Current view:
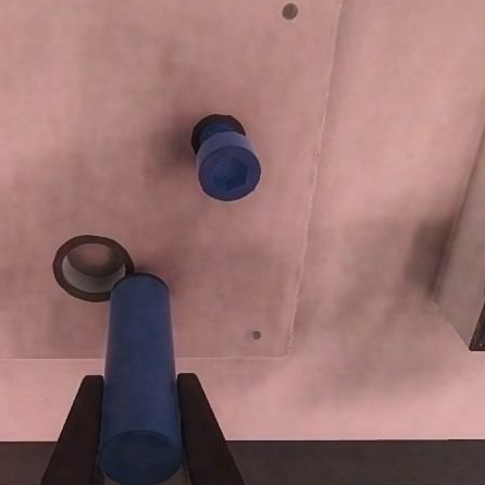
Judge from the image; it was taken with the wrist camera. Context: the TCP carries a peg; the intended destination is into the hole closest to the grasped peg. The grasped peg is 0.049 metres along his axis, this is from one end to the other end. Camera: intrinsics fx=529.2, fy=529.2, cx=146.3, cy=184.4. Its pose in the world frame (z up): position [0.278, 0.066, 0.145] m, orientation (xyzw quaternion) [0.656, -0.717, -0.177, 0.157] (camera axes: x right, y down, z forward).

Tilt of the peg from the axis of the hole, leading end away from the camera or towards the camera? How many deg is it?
1° away
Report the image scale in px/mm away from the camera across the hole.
3.0
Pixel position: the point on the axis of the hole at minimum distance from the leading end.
x=92, y=275
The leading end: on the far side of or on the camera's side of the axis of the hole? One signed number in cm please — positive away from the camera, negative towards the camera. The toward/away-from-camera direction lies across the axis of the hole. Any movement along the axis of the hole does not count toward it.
0.54
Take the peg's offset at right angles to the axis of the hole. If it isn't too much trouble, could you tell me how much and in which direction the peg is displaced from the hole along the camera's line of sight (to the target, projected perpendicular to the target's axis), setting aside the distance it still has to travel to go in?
5.4 mm away from the camera
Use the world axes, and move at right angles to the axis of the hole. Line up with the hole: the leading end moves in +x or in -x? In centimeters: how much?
0.77 cm +x
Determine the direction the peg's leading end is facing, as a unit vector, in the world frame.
[-0.02, 0.02, -1.00]
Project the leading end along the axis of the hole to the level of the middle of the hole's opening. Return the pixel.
x=140, y=289
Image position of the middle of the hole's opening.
x=93, y=269
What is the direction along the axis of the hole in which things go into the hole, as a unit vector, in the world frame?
[0.00, 0.00, -1.00]
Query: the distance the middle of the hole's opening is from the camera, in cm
14.5 cm
